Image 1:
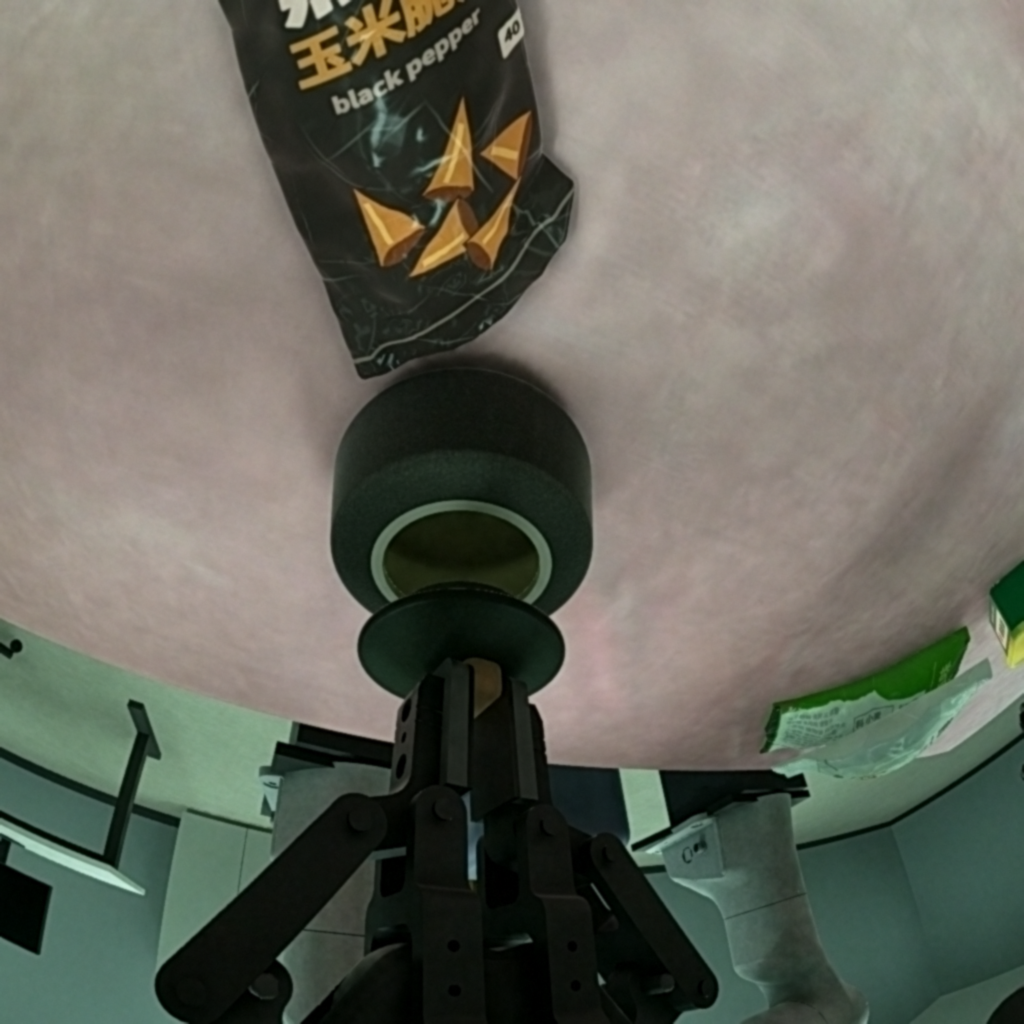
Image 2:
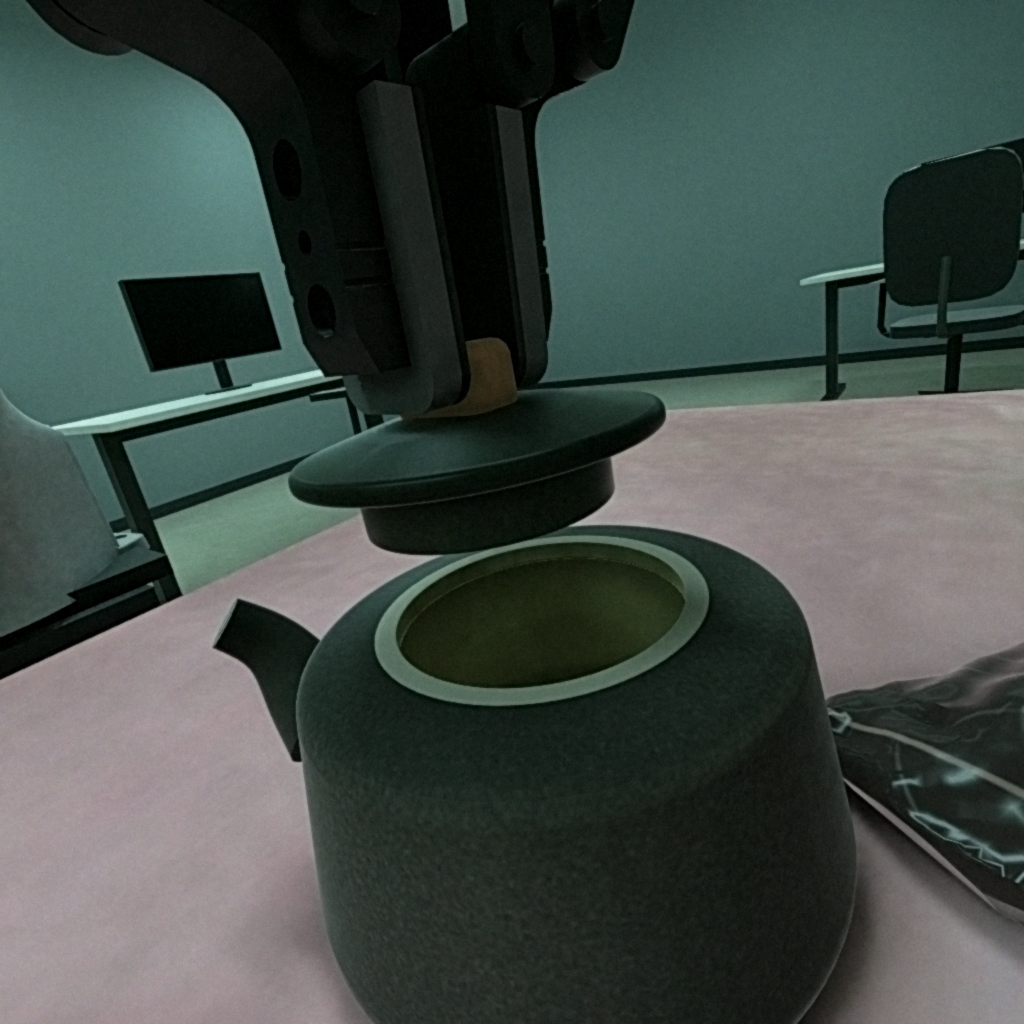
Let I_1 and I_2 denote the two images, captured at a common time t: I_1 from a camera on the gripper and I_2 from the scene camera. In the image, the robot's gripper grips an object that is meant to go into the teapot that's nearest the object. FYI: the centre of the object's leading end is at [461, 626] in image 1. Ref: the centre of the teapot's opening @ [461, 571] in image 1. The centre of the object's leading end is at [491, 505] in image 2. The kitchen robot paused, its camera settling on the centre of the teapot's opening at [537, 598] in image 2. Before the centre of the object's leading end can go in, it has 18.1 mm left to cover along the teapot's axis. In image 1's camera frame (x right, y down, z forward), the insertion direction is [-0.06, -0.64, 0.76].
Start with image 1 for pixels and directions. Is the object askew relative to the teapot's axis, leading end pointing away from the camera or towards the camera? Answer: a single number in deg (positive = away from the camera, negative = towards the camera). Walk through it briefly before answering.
Leading end at [461, 626]
10 mm back along its center line: [461, 653]
If it were straight, that would be at [461, 653]
The difference has a component of 0.3 px away from the camera
At about 1.94 px/mm, that's 0.3 / 1.94 = 0.2 mm
Its back end leans asin(0.2 / 10) = 1° that way, so its leading end points towards the camera
Answer: -1
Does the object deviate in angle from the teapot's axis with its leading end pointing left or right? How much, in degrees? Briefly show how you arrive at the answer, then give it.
Leading end at [461, 626]
10 mm back along its center line: [461, 653]
If it were straight, that would be at [461, 653]
The difference has a component of 0.3 px left
At about 3.44 px/mm, that's 0.3 / 3.44 = 0.1 mm
Its back end leans asin(0.1 / 10) = 1° that way, so its leading end points right
Answer: 1 deg right
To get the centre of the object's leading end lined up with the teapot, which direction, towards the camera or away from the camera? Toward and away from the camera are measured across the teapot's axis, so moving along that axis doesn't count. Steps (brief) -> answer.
Image 1: leading end at [461, 626], teapot at [461, 571]
Image 2: leading end at [491, 505], teapot at [537, 598]
Let g be the gap along the axis, d the offset away from image 1's camera, and s the offset to the right in image 1
s ≈ 0.1 mm
In image 1 it looks 16.6 mm out along the axis: 0.72 g + 0.69 d = 16.6
In image 2 it looks -4.9 mm across the axis (right is positive): -0.95 d - 0.31 s = -4.9
Solving: g = 18.1 mm, d = 5.1 mm
Answer: towards
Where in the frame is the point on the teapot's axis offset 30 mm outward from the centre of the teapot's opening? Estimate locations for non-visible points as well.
[461, 648]
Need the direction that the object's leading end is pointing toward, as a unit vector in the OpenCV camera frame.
[-0.05, -0.65, 0.76]
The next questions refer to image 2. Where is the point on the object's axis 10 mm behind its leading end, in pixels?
[479, 448]
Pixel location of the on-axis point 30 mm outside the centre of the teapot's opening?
[507, 433]
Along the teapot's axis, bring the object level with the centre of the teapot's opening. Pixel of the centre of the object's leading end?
[509, 599]
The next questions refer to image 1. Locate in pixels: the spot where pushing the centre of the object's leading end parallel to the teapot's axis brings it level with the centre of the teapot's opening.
[461, 582]
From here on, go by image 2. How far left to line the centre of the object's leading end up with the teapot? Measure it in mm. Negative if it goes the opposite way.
-4.8
